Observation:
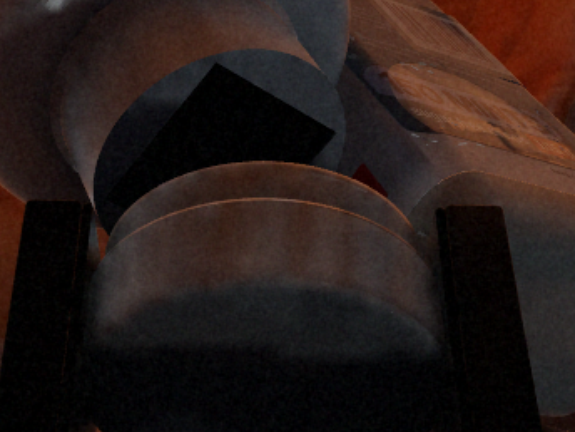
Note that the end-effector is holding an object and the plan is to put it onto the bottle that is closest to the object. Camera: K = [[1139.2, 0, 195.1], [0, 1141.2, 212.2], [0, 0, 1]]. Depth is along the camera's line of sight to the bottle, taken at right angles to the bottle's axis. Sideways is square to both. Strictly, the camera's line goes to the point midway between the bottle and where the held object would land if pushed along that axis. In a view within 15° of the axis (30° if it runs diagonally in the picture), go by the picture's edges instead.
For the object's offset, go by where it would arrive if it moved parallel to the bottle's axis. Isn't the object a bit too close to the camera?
No

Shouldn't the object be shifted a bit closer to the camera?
Yes

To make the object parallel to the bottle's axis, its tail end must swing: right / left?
right

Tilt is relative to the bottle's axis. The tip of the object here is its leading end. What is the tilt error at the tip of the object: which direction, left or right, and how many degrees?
Right, 23°
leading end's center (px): (262, 272)
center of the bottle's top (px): (223, 165)
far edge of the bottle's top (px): (268, 244)
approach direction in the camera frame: [-0.34, -0.62, 0.71]
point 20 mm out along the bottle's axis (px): (290, 277)
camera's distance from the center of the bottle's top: 13.5 cm
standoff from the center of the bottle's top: 12.0 mm
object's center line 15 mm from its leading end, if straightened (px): (316, 365)
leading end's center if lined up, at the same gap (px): (261, 230)
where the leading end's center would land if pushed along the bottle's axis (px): (224, 207)
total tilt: 23 degrees
